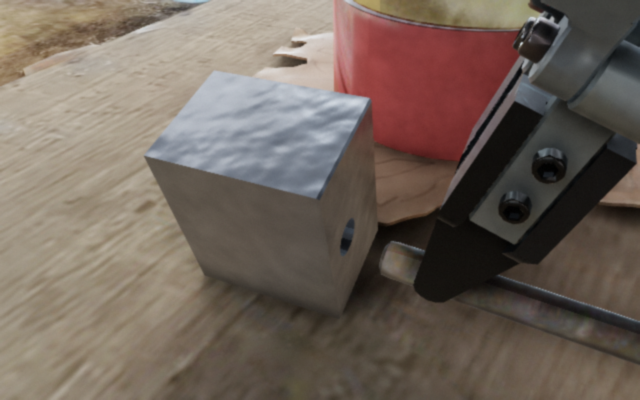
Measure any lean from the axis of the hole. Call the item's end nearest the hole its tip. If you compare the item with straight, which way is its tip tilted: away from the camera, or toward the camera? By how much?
Toward the camera, 3 degrees
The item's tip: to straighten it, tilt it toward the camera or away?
Away, by 3°.
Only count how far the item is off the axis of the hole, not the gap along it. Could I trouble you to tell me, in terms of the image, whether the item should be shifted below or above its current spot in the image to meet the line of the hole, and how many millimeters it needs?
Above, 2.3 mm
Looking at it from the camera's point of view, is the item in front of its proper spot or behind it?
behind
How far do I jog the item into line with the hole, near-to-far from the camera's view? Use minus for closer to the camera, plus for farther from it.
-2.8 mm
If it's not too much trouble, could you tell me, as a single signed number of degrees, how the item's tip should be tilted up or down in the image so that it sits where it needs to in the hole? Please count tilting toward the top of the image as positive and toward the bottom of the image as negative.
-3°
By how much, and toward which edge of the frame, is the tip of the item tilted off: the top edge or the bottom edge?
3° toward the top edge
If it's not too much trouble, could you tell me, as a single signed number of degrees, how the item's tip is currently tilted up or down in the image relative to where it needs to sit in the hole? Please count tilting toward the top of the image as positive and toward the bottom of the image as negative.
+3°
